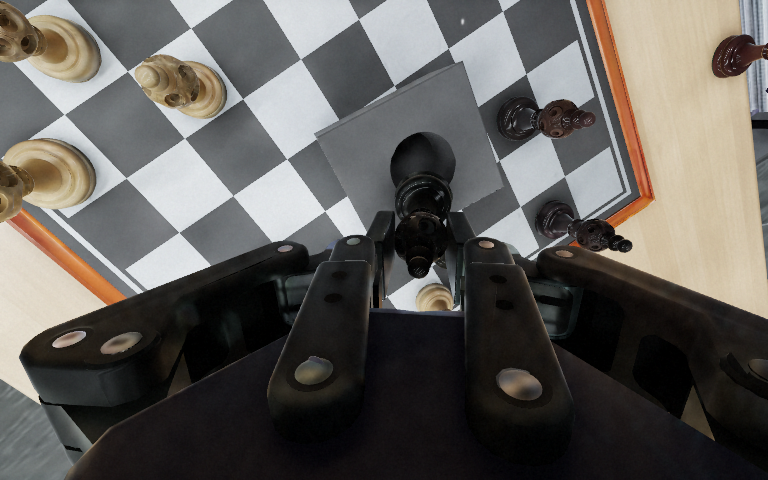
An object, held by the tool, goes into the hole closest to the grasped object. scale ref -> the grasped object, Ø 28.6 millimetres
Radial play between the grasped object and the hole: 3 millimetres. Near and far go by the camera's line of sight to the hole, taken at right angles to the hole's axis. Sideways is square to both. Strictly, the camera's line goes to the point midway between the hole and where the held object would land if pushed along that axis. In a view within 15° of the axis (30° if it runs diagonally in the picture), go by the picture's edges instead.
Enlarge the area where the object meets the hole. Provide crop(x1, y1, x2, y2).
crop(350, 80, 590, 320)
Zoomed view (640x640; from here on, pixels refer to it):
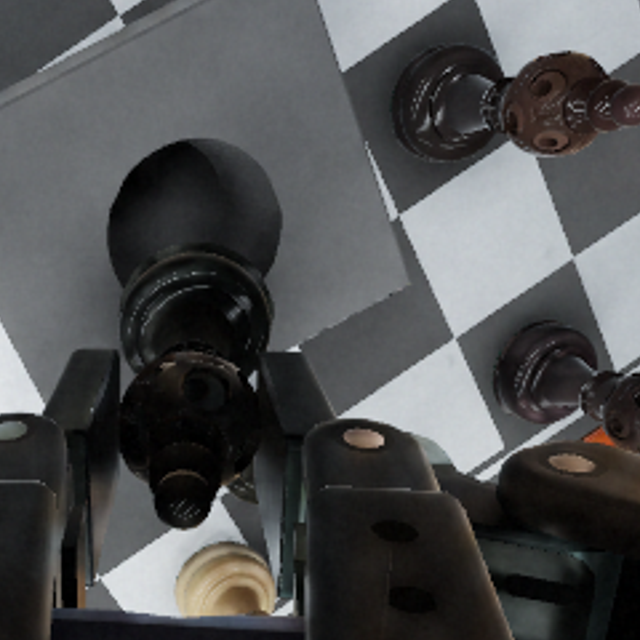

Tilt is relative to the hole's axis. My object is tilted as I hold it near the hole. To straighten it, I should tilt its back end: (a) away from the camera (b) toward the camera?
a

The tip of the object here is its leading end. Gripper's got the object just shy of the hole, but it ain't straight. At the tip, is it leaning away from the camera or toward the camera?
Away

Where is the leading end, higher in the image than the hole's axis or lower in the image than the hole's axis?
lower

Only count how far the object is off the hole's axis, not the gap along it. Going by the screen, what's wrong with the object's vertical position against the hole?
It's low

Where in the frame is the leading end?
(195, 315)

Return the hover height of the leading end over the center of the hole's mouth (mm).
7.3

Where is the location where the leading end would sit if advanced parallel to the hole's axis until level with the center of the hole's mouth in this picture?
(183, 307)
